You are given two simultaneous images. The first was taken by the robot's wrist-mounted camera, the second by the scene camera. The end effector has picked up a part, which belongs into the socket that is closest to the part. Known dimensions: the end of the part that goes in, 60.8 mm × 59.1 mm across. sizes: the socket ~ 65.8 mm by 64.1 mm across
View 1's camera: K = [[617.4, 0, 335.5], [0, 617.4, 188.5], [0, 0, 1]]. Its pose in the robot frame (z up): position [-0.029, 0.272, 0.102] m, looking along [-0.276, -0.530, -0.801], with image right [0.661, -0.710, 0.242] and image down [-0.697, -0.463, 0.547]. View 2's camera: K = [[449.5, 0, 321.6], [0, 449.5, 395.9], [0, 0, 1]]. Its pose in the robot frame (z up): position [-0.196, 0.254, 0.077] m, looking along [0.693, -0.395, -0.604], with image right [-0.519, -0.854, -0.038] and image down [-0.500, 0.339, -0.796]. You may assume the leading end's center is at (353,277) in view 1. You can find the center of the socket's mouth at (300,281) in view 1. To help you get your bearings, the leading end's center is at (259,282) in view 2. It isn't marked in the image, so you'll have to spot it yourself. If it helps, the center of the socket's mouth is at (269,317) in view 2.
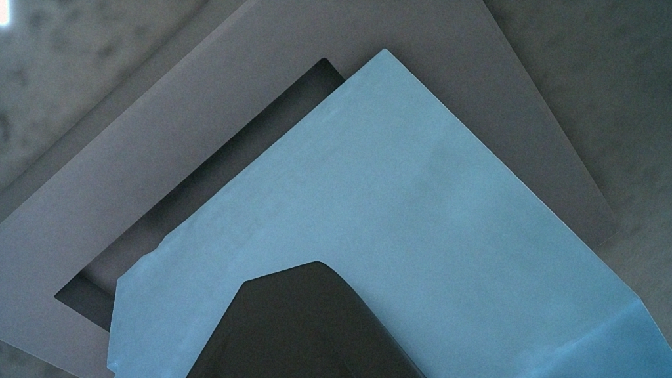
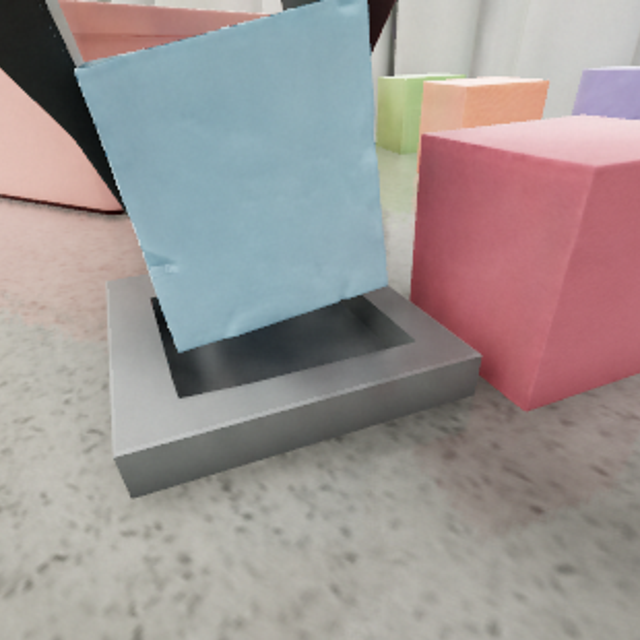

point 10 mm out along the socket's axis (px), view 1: (311,318)
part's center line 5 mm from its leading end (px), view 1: (359,293)
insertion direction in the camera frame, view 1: [-0.24, -0.55, 0.80]
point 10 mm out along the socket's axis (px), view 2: (265,286)
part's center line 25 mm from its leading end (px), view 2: (237,199)
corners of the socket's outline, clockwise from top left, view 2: (150,297), (327,264), (416,341), (174,402)
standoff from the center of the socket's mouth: 7.5 mm
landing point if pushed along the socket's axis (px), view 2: (261,303)
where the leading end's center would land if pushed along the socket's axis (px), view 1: (343,251)

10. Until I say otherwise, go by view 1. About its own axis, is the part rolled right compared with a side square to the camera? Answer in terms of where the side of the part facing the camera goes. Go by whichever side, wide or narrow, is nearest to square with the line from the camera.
no

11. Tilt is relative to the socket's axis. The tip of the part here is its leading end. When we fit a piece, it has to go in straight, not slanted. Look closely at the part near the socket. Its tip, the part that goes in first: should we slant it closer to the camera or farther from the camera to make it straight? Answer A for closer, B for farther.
A

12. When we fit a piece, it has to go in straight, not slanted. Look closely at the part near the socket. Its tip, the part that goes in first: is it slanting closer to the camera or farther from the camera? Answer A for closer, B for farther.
B

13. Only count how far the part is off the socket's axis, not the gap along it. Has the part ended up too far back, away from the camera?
No

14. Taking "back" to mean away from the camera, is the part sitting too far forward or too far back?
too far forward

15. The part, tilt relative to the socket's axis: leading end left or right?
right

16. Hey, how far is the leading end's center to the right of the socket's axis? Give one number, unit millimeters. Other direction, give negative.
9.6

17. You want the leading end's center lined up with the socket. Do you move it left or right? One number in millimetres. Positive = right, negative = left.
-9.6

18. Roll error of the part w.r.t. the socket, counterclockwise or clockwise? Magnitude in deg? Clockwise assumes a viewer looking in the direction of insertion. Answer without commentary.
0.7° clockwise
